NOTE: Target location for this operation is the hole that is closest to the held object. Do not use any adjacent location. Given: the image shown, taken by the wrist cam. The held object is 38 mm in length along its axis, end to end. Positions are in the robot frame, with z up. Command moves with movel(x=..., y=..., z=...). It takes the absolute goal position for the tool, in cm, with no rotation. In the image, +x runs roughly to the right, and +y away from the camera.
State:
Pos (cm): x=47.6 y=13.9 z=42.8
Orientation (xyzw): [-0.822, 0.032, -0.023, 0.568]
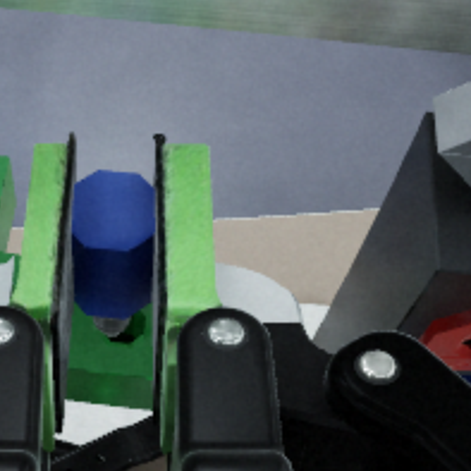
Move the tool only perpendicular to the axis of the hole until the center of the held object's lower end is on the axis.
movel(x=47.9, y=14.5, z=42.8)
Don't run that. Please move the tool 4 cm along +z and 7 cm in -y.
movel(x=47.6, y=6.9, z=46.8)
